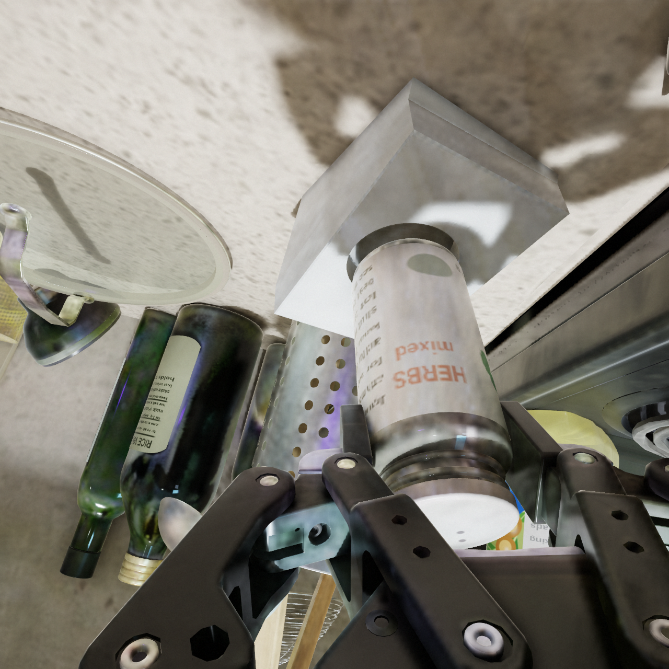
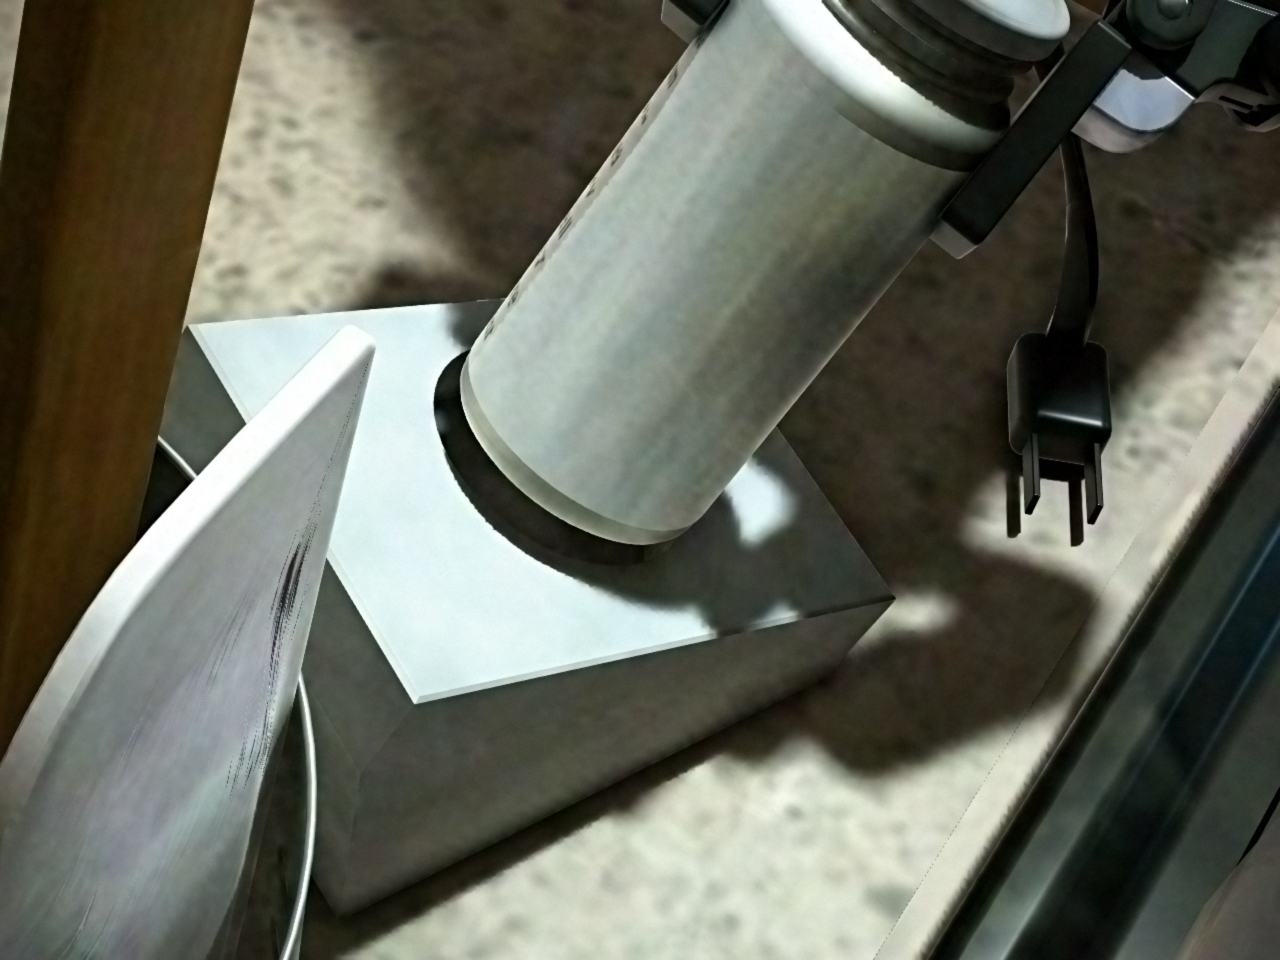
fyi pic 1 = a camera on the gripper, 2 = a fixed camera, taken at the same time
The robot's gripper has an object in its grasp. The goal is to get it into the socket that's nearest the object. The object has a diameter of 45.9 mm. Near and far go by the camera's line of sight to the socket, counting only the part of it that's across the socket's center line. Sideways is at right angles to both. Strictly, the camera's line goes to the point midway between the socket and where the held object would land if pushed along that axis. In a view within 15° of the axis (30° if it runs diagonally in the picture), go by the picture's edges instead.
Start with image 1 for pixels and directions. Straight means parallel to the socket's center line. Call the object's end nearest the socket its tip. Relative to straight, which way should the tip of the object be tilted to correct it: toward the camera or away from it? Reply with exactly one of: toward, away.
toward
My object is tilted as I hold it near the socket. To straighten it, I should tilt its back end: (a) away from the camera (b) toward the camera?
a
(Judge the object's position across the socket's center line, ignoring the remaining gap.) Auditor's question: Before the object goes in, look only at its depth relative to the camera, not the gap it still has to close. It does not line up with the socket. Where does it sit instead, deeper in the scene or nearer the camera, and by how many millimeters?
Deeper in the scene, 3.8 mm
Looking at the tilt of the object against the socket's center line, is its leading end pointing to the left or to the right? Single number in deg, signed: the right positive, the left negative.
-1.4
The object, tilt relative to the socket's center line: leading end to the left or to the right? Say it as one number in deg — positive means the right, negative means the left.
-1.4
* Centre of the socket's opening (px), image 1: (402, 265)
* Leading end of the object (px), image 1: (405, 278)
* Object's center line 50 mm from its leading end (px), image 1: (421, 372)
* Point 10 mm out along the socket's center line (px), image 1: (404, 283)
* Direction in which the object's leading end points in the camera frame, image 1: [-0.02, -0.74, 0.67]
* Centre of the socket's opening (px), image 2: (561, 451)
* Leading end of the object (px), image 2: (571, 451)
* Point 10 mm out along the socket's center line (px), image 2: (591, 412)
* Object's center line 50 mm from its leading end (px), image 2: (744, 225)
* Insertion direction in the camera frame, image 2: [-0.50, 0.63, 0.59]
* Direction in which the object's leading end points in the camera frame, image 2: [-0.54, 0.69, 0.49]
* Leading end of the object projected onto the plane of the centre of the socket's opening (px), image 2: (559, 467)
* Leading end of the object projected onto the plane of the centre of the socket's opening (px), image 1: (404, 271)
